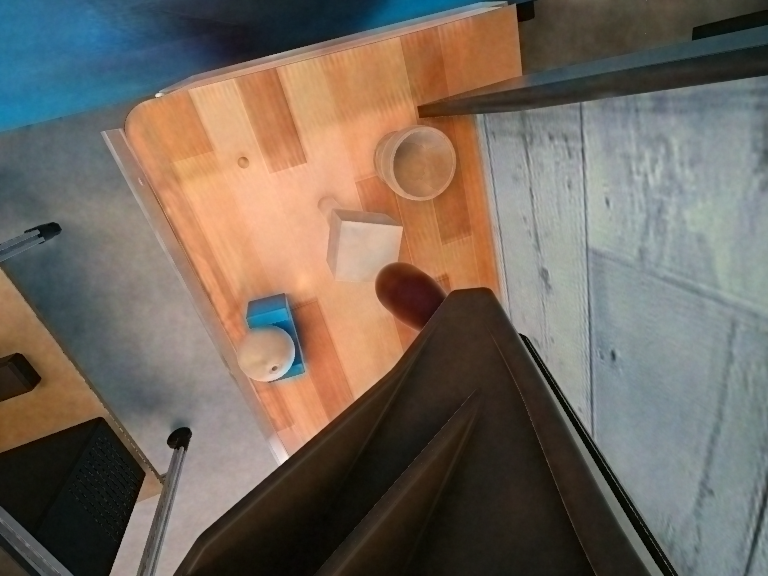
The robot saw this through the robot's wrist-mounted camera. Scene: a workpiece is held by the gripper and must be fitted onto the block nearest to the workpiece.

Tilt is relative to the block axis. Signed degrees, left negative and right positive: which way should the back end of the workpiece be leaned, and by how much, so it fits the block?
-3.8°
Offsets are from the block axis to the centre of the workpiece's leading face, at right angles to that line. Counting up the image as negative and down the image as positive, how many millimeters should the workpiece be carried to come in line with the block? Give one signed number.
-2.3 mm
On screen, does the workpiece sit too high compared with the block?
No
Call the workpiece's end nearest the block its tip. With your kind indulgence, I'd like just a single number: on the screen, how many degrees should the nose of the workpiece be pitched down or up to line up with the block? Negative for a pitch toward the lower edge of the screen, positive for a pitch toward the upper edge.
+3.3°
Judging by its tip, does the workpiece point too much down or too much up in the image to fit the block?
down
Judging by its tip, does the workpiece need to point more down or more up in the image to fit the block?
up
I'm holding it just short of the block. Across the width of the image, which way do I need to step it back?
To the left.
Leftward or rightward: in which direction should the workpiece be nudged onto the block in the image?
Leftward
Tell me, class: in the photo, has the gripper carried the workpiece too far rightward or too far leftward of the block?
It has carried it too far rightward.
